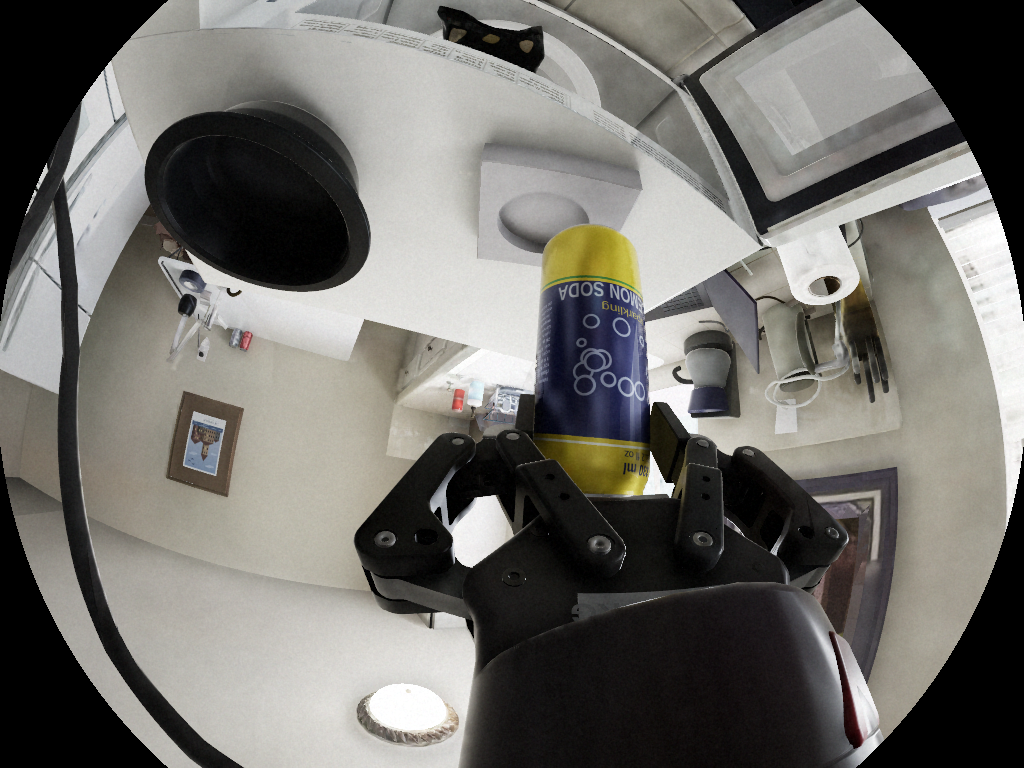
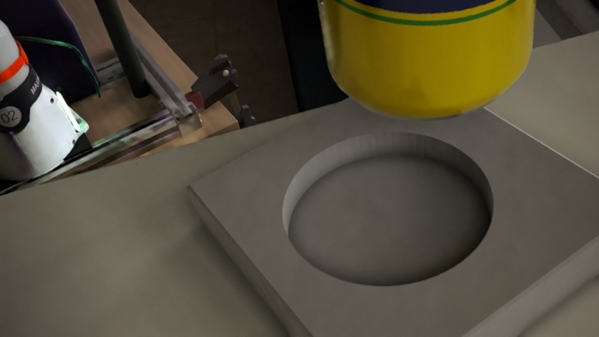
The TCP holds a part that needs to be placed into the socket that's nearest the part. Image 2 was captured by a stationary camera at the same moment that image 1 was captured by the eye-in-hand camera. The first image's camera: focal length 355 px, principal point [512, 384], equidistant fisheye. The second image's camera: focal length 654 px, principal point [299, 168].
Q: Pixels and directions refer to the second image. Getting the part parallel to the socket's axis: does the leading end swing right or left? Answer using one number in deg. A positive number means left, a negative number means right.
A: +0.6
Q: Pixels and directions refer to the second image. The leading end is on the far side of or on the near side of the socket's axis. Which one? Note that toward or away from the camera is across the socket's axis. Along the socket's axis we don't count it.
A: Far side
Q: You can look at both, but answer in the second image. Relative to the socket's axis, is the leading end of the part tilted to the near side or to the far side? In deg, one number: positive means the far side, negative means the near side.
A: -1.3
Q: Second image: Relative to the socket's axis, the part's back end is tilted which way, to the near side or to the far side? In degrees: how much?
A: 1.3° to the far side
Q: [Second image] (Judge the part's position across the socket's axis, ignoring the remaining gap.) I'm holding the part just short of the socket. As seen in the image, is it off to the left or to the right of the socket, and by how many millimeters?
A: To the right, 15 mm
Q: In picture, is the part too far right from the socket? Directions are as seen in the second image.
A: Yes
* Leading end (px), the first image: [589, 251]
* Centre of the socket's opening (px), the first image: [543, 225]
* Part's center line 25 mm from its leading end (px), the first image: [590, 283]
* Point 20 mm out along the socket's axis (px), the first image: [541, 247]
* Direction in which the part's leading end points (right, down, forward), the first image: [0.09, -0.94, 0.33]
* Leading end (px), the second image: [427, 70]
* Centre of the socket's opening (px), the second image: [385, 200]
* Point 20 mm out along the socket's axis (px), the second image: [380, 151]
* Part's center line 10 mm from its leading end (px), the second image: [425, 41]
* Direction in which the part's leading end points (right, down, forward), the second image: [0.16, 0.73, 0.66]
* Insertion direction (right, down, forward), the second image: [0.16, 0.72, 0.68]
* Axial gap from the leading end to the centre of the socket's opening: 27 mm
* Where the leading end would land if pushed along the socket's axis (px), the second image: [429, 137]
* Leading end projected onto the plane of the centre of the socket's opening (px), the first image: [588, 220]
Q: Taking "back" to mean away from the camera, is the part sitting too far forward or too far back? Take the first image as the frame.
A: too far forward
